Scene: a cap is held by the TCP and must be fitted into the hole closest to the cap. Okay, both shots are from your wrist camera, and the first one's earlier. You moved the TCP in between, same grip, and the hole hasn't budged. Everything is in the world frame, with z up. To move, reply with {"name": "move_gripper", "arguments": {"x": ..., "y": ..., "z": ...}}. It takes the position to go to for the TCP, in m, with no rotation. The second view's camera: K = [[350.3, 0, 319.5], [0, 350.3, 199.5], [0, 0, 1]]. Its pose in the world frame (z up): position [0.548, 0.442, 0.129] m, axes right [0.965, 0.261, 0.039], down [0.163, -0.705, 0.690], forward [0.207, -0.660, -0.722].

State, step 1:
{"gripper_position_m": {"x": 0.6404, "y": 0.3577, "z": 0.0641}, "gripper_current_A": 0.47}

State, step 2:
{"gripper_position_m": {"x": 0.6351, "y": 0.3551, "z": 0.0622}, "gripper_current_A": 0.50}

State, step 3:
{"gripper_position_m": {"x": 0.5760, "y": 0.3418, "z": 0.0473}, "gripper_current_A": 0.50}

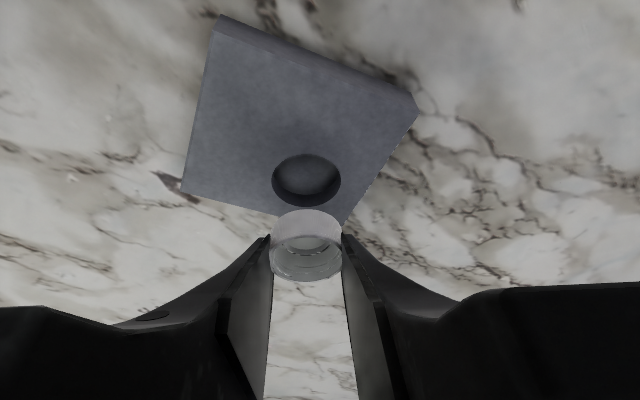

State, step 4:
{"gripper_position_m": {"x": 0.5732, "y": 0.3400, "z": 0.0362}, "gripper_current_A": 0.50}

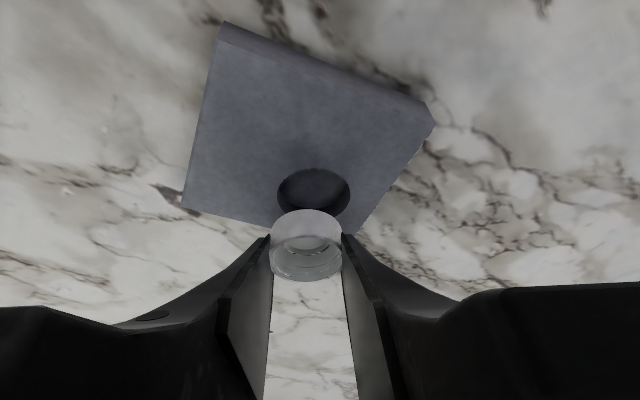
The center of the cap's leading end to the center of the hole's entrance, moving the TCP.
{"name": "move_gripper", "arguments": {"x": 0.5747, "y": 0.3484, "z": 0.0228}}
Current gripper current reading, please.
0.50 A
